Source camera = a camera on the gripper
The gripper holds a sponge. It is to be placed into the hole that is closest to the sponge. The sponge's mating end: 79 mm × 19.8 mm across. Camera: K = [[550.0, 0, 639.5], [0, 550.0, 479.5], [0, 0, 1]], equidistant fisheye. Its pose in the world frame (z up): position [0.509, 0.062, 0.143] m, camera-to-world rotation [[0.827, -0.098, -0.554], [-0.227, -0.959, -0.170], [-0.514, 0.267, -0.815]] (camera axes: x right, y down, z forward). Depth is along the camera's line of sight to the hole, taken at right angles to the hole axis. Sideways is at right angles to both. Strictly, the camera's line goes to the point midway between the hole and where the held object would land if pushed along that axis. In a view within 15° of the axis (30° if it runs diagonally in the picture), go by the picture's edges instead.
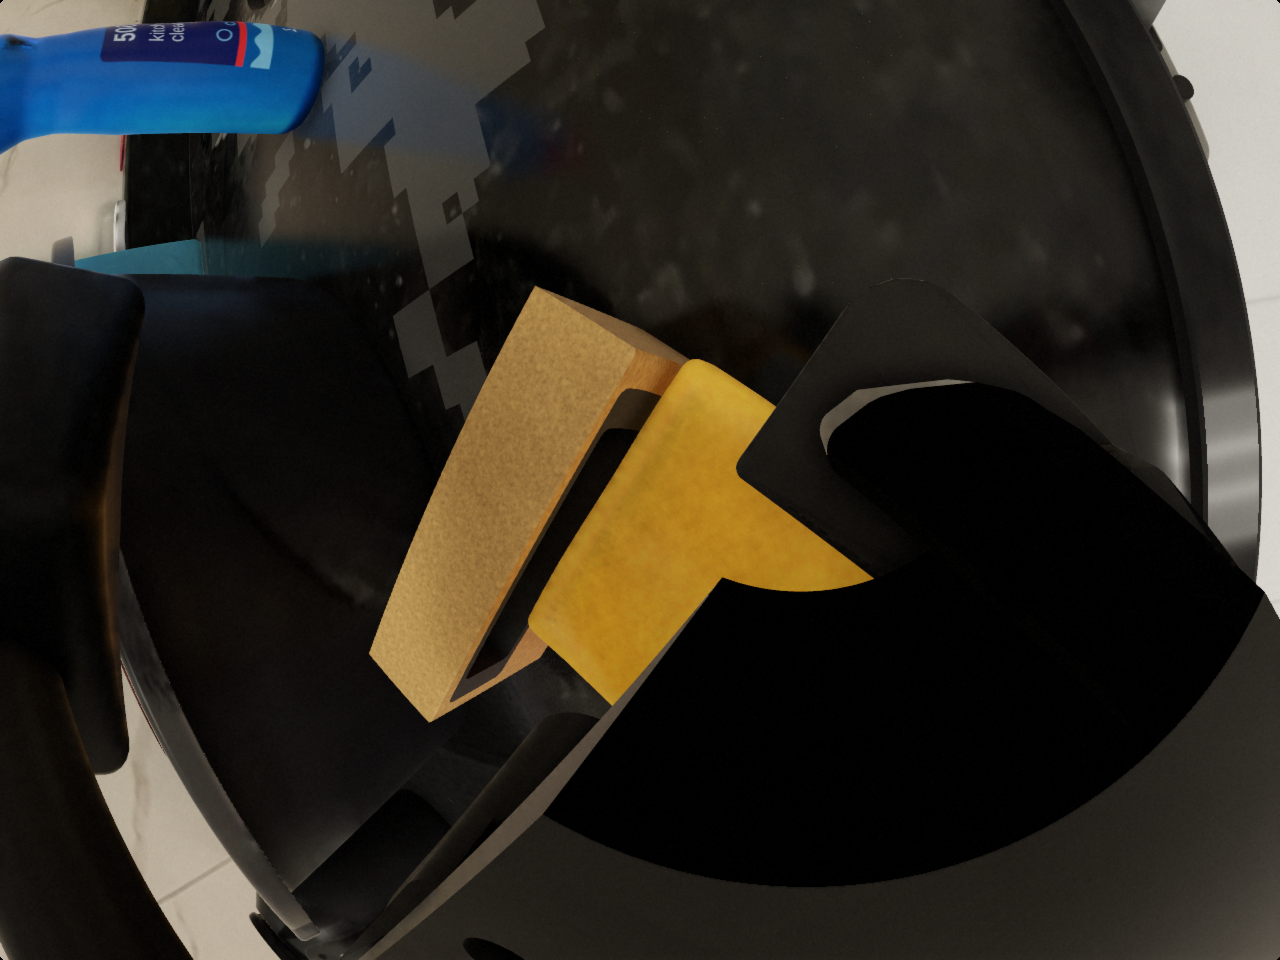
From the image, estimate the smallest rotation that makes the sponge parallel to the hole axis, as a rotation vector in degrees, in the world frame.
[3, 3, -1]

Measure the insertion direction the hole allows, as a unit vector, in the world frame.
[-0.73, 0.68, 0.00]

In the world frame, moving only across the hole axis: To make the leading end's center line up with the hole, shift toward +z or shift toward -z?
+z

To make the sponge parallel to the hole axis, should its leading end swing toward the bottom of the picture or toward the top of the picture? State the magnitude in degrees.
down, 2 degrees

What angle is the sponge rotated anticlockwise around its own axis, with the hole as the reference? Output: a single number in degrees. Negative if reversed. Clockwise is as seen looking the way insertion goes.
-1

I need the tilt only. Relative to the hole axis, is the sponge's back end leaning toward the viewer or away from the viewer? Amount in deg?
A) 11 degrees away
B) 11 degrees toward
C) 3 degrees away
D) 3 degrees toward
D

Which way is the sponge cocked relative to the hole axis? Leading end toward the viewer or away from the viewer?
away
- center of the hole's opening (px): (546,564)
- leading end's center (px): (614,498)
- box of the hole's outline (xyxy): [462, 428, 645, 681]
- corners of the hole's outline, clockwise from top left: (605,428), (645,429), (507,657), (462,681)
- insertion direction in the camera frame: [-0.76, -0.58, 0.29]
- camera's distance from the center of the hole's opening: 13.7 cm
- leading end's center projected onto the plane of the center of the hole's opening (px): (604,490)
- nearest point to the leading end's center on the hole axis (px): (555,572)
